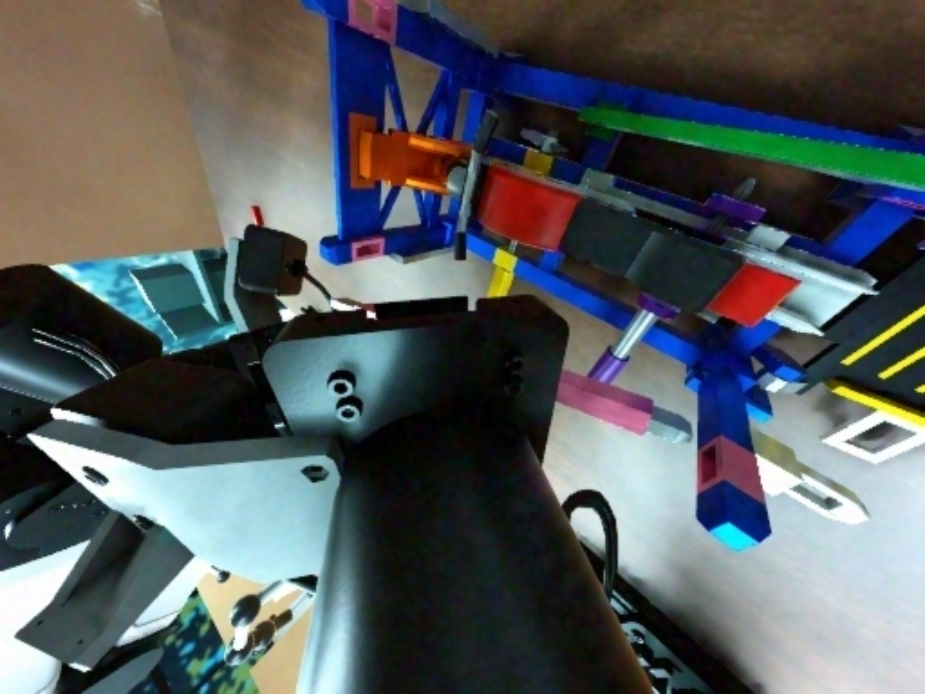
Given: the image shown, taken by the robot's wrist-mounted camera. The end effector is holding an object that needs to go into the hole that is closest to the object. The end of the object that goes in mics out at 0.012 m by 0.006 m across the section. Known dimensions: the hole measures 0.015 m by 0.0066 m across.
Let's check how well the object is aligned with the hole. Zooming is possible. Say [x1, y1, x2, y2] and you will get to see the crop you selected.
[560, 270, 790, 500]
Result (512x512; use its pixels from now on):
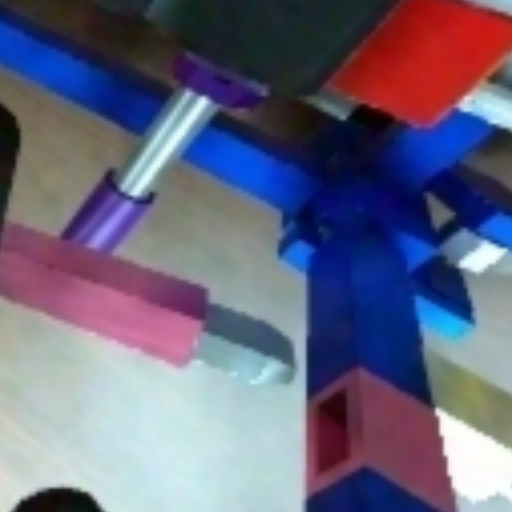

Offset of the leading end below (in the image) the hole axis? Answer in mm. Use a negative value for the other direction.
-5.9

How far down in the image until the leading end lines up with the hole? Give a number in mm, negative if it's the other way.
5.9

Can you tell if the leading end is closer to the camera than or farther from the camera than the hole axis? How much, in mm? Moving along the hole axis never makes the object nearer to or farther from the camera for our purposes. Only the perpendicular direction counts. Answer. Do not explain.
closer, 2.2 mm

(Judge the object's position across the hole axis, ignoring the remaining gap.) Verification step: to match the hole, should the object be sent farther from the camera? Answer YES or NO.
YES

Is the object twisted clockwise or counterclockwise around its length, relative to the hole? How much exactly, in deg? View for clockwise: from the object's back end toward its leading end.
counterclockwise, 10°

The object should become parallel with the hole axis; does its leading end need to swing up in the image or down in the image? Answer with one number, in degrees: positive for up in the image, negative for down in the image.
-14

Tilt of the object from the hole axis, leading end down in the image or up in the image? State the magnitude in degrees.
up, 14°

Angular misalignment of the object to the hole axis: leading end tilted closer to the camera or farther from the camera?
closer

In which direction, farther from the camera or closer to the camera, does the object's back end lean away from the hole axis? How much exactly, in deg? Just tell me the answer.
farther, 7°

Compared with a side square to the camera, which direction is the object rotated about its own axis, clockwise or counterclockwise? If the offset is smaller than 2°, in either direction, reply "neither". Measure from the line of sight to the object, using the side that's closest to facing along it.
clockwise
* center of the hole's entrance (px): [332, 431]
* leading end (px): [291, 363]
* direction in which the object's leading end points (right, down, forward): [0.82, 0.30, -0.49]
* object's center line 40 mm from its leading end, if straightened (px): [62, 225]
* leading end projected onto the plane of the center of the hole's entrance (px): [362, 405]
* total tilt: 15°
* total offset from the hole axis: 6.3 mm
